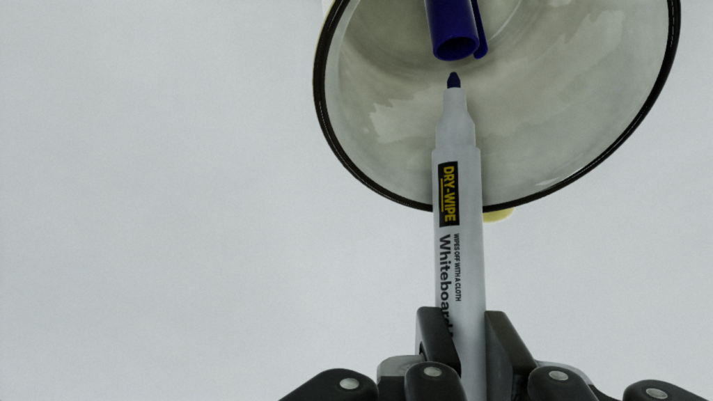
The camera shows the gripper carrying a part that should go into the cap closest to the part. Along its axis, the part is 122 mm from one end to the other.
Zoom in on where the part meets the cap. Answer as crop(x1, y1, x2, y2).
crop(360, 10, 530, 180)
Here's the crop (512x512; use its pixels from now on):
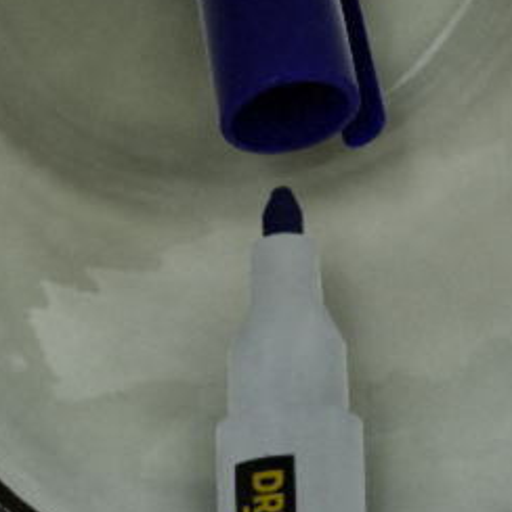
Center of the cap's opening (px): (289, 116)
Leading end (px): (281, 186)
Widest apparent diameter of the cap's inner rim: 122 px
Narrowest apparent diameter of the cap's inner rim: 63 px
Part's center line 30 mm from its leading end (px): (289, 442)
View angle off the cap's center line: 59 deg
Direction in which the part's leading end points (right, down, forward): [0.02, -0.96, 0.28]
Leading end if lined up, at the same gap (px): (302, 182)
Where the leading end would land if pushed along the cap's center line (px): (269, 121)
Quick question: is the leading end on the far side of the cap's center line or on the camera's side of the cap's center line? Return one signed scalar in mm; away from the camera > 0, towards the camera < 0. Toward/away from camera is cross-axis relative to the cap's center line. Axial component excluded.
0.0
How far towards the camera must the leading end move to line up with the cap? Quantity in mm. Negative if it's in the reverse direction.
0.0
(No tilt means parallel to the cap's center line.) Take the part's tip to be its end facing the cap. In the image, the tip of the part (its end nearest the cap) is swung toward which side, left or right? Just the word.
right
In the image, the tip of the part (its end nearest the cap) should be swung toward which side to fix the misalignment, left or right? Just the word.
left
